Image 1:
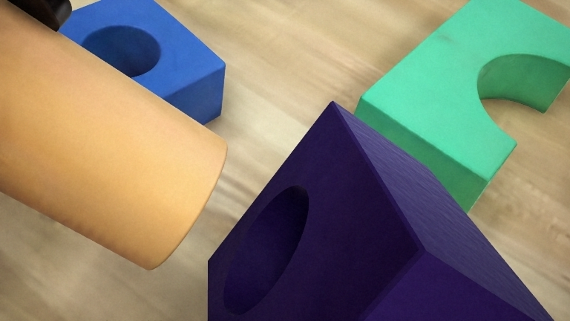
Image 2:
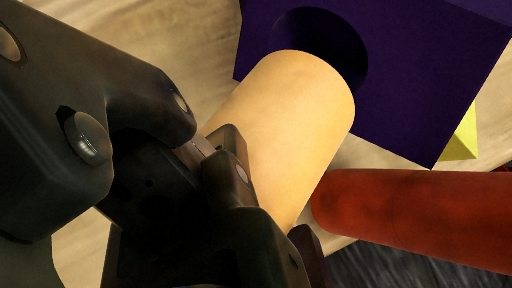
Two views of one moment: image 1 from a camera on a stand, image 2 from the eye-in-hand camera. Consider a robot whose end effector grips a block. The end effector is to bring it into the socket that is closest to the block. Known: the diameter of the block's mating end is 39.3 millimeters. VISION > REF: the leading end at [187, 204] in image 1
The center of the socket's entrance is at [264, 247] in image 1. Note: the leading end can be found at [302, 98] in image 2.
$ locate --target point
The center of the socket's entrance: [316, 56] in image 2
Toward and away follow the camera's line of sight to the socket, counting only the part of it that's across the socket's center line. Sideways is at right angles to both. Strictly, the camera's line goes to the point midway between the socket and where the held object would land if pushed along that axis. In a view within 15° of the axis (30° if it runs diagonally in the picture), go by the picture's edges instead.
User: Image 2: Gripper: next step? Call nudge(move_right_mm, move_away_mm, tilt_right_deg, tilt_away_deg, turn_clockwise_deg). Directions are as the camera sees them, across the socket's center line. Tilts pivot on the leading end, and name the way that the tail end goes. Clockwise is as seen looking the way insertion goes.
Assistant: nudge(-4.4, 3.3, 1, 0, 0)
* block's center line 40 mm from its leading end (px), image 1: [45, 121]
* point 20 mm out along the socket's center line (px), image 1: [205, 213]
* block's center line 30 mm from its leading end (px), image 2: [262, 152]
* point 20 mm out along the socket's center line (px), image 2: [295, 85]
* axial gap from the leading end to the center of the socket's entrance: 27 mm
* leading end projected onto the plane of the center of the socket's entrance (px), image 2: [330, 57]
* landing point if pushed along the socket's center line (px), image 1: [270, 252]
